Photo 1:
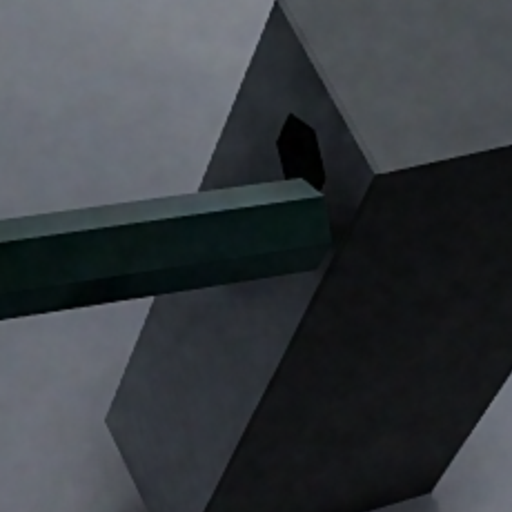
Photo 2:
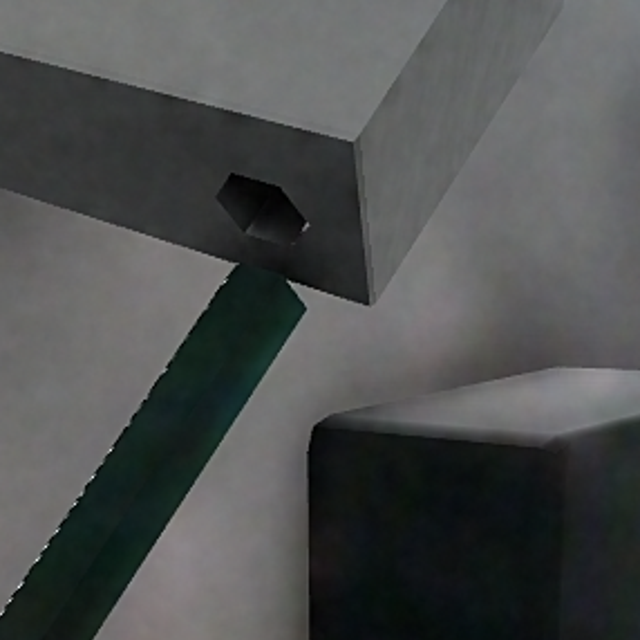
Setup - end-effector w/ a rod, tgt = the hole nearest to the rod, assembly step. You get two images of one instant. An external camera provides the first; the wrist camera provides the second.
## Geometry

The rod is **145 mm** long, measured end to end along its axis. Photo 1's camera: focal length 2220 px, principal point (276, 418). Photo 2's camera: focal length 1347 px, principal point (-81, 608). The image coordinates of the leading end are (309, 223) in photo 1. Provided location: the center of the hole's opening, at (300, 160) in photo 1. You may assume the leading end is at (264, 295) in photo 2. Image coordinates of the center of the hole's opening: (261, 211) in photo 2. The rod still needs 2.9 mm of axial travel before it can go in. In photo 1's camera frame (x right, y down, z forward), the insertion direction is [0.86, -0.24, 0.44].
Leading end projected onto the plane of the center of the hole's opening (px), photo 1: (338, 217)
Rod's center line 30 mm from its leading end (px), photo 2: (78, 576)
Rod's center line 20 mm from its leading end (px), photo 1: (95, 255)

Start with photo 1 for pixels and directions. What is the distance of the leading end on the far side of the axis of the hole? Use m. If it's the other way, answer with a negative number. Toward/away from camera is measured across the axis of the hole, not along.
-0.0045

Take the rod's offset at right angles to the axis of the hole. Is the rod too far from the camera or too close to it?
Too close to the camera, by 4.5 mm.
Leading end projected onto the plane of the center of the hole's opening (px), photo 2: (281, 268)
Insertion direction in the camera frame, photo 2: [0.55, -0.82, 0.17]

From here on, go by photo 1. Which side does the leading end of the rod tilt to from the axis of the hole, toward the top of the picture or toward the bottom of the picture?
Down

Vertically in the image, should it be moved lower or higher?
Higher

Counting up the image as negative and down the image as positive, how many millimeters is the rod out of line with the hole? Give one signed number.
+5.6 mm
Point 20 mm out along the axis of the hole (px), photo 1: (96, 204)
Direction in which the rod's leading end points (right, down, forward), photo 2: [0.55, -0.80, 0.23]
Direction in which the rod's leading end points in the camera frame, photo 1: [0.88, -0.17, 0.44]

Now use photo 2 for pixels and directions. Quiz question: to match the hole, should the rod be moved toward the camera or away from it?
Toward it

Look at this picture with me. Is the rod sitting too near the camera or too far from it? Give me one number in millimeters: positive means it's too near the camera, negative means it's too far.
-5.9 mm
